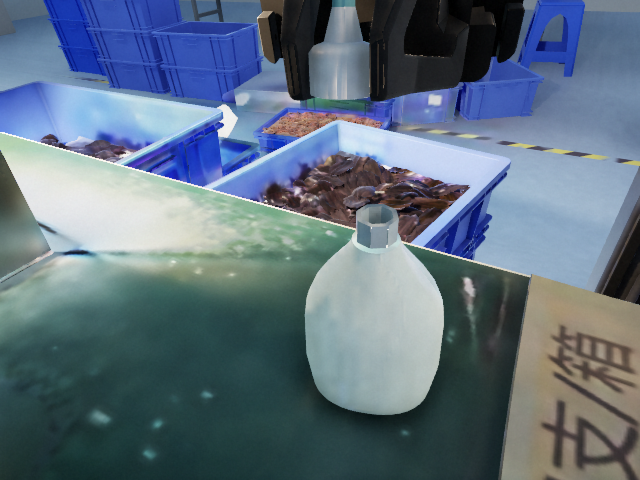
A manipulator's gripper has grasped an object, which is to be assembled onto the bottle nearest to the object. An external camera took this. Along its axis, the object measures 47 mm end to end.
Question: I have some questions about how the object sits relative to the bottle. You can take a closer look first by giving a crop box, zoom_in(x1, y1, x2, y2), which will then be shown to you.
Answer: zoom_in(180, 0, 520, 340)
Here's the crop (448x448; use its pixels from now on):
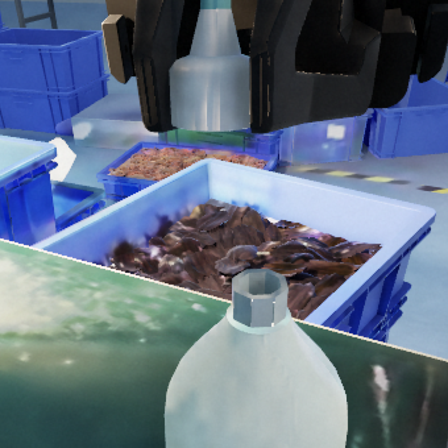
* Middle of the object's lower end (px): (214, 124)

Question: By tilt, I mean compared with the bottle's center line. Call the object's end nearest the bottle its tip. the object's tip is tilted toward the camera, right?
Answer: yes

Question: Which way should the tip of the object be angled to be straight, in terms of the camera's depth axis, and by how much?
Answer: Away from the camera, 8°
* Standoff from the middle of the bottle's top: 33.6 mm
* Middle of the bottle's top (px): (259, 283)

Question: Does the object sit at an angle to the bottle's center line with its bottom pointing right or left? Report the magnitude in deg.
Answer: Left, 1°
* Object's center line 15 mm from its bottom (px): (215, 32)
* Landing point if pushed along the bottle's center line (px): (217, 278)

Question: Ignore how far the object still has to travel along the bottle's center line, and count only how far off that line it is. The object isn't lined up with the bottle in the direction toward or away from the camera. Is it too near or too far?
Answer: Too far

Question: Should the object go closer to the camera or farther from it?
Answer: Closer
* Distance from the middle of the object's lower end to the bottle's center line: 9.5 mm
